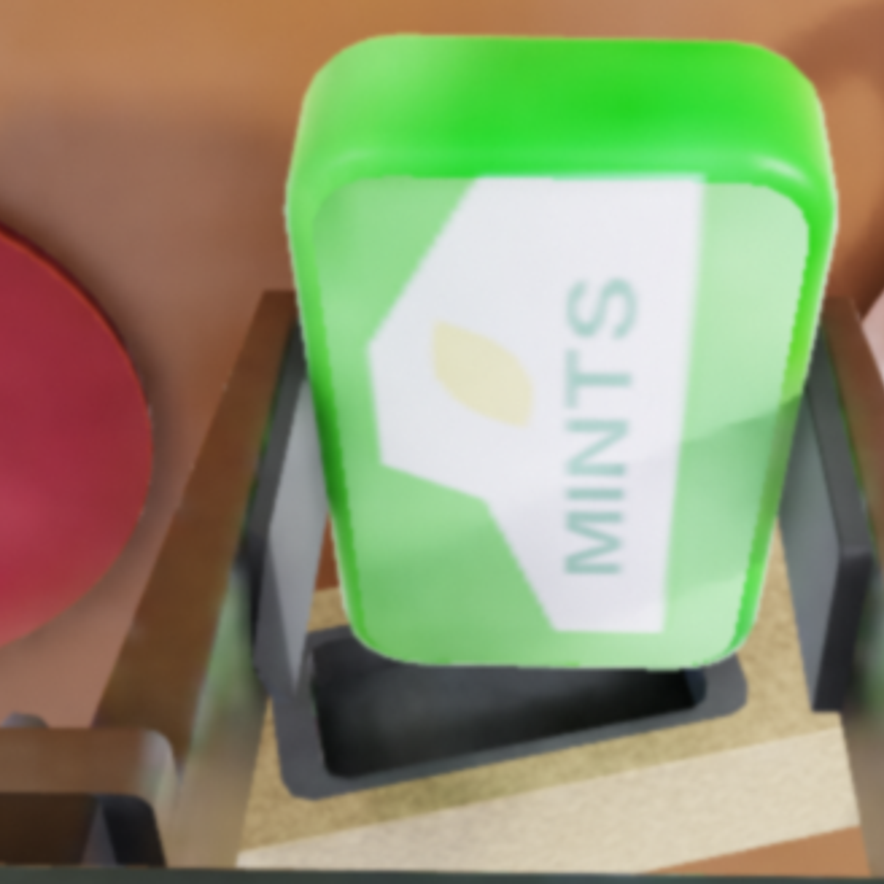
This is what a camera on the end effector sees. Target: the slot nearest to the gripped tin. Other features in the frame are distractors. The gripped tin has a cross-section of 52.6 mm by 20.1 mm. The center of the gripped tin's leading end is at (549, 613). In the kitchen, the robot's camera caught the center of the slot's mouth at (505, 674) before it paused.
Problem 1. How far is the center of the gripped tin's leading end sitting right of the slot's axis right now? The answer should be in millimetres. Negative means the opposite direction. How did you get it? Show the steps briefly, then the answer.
Leading end at (549, 613), slot at (505, 674)
Gap along the axis ≈ 12.5 mm
Pushed straight in, it lands at (548, 661)
Its miss has a component of 42.4 px right
Scale that way ≈ 7.07 px/mm
Offset = 42.4 / 7.07 = 6.0 mm
So: 6.0
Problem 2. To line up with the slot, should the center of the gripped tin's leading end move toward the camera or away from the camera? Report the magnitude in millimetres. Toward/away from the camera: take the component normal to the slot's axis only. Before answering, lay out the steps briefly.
Leading end at (549, 613), slot at (505, 674)
Gap along the axis ≈ 12.5 mm
Pushed straight in, it lands at (548, 661)
Its miss has a component of 13.4 px away from the camera
Scale that way ≈ 6.14 px/mm
Offset = 13.4 / 6.14 = 2.2 mm
So: toward, 2.2 mm
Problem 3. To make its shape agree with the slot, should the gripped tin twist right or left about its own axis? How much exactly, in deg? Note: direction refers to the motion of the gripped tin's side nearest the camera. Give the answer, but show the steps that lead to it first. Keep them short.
Across its leading end, its midline runs from (392, 610) to (706, 616)
Matched to the slot, that would run from (394, 641) to (699, 585)
So it's rolled about 14° left
So: right, 14°
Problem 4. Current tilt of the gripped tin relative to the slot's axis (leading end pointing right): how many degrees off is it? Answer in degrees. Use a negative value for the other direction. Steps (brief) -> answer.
Leading end at (549, 613)
50 mm back along its center line: (556, 352)
If it were straight, that would be at (555, 365)
The difference has a component of 1.7 px right
At about 9.07 px/mm, that's 1.7 / 9.07 = 0.2 mm
Its tail end leans asin(0.2 / 50) = 0° that way
So: 0
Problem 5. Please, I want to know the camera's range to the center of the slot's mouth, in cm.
21.7 cm
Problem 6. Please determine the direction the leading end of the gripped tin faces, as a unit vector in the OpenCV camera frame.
[-0.01, 0.66, 0.75]
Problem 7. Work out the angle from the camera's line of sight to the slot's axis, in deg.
31°
